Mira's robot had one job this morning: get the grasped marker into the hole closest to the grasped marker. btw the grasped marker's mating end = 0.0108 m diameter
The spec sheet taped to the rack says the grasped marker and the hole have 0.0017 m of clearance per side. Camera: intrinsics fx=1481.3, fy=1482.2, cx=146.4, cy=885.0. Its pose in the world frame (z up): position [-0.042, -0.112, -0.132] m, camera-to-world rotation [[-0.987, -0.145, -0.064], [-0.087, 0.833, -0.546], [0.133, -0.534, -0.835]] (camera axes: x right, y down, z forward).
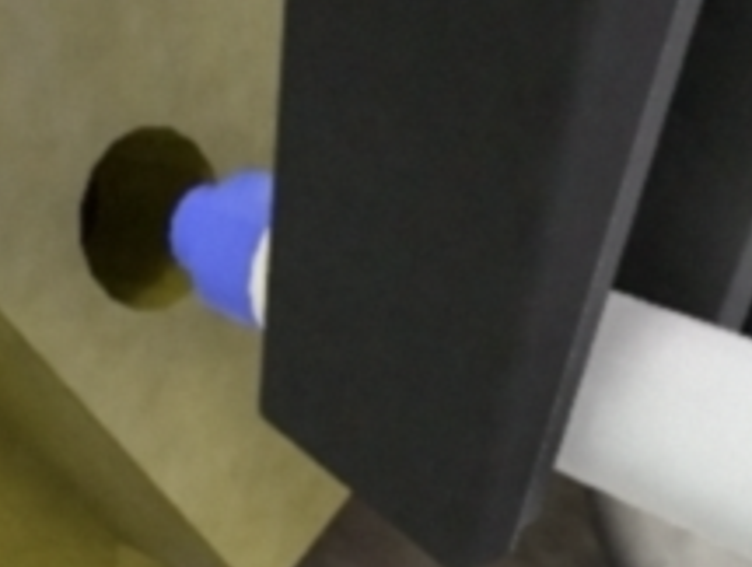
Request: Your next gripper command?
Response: Tilt the grasped marker's rear end 8° toward the top of the picture and 3° toward the viewer, pivoting on its leading end. Then guide it straight in.
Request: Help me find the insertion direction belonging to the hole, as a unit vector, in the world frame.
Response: [0.55, -0.69, -0.46]
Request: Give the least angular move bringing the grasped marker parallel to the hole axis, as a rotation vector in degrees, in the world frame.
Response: [6, 5, -1]
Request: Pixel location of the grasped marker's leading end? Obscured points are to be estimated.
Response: [203, 228]
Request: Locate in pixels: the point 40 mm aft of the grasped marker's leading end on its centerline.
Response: [576, 378]
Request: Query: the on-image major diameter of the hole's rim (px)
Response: 187 px
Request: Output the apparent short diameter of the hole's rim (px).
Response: 141 px
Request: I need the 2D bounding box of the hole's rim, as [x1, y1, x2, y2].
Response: [80, 126, 220, 311]
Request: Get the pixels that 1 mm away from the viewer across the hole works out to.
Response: 9.9
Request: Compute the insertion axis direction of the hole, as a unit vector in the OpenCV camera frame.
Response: [-0.55, -0.41, 0.73]
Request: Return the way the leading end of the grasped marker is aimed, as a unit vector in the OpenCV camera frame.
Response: [-0.57, -0.52, 0.63]
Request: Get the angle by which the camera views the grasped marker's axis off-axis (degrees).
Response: 40°
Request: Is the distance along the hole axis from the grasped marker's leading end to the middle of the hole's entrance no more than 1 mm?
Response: no
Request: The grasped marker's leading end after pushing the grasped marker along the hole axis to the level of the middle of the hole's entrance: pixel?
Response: [152, 220]
